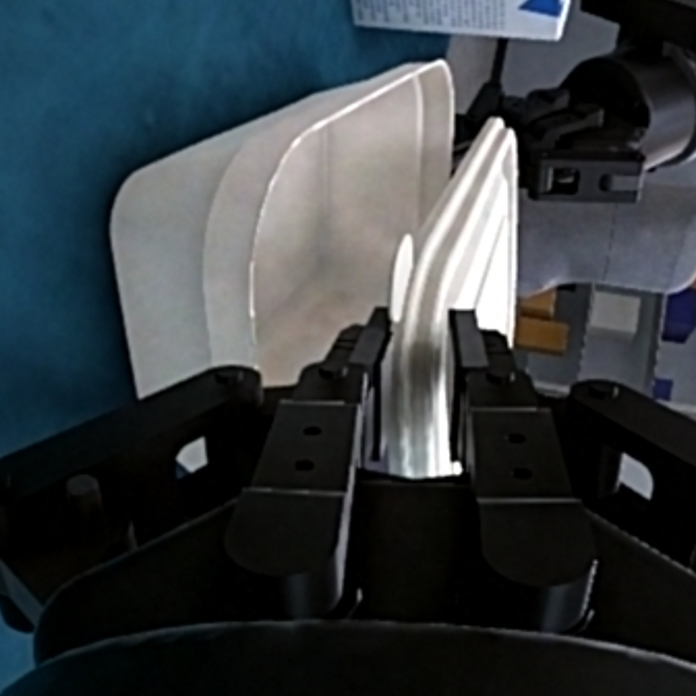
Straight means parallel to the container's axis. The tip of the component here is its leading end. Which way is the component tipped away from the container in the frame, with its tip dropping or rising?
dropping
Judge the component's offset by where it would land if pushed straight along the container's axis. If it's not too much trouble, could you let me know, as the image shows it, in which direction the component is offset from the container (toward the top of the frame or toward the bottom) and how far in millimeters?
Toward the bottom of the frame, 17.8 mm
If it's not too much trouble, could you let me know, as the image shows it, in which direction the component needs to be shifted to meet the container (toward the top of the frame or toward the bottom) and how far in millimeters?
Toward the top of the frame, 17.8 mm
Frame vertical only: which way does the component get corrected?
Toward the top
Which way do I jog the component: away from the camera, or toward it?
toward
